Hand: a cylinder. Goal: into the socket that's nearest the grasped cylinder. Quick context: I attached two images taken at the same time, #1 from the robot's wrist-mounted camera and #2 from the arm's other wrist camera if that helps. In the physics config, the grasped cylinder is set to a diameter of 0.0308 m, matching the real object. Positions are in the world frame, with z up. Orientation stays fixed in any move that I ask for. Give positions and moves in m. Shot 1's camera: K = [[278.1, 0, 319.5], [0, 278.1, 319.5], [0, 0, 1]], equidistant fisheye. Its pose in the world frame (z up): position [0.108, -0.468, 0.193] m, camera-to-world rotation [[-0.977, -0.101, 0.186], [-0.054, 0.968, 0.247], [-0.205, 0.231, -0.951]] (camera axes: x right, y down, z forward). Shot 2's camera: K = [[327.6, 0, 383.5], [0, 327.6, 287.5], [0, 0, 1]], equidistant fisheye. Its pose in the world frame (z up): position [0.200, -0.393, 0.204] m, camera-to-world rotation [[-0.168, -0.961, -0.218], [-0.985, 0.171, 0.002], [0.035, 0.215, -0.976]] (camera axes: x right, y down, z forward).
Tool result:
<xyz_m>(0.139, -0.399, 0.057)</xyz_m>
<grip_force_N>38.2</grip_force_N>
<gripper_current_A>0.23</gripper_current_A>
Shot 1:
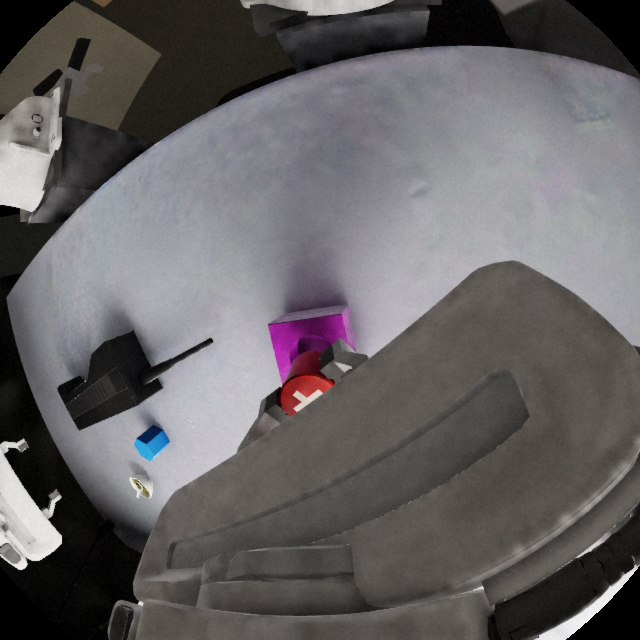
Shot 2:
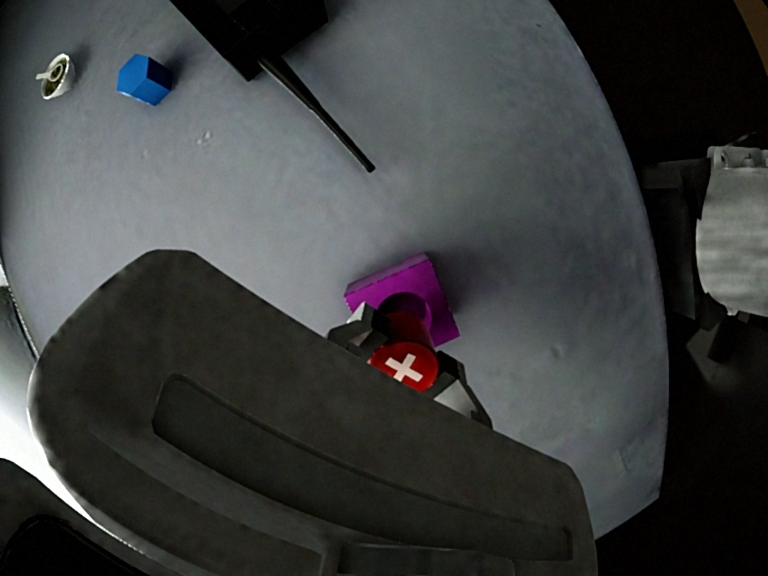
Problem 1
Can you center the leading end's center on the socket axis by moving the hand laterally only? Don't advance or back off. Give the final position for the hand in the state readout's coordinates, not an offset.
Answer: (0.144, -0.403, 0.057)
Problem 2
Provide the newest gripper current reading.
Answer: 0.23 A
